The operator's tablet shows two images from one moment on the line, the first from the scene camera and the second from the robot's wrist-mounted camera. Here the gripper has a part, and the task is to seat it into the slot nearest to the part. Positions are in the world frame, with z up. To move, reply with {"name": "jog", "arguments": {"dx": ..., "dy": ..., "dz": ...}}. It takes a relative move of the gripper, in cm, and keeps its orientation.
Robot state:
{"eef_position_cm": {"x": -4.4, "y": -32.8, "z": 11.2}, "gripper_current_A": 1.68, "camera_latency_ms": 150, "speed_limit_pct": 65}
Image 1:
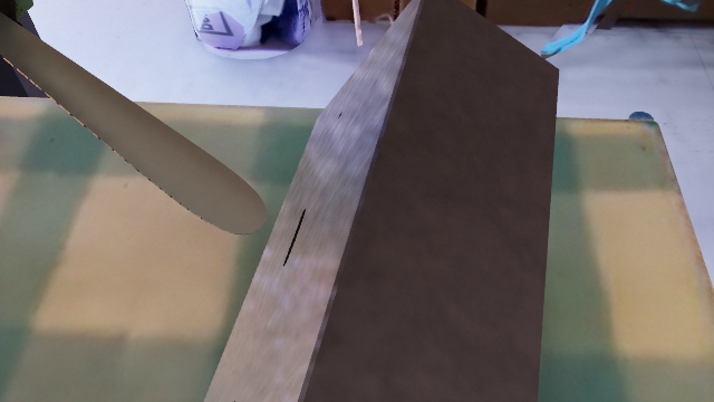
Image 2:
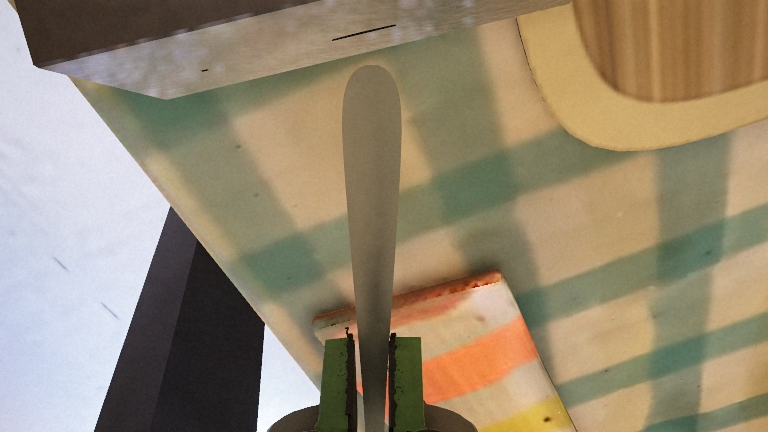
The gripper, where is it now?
{"x": -4.4, "y": -32.8, "z": 11.2}
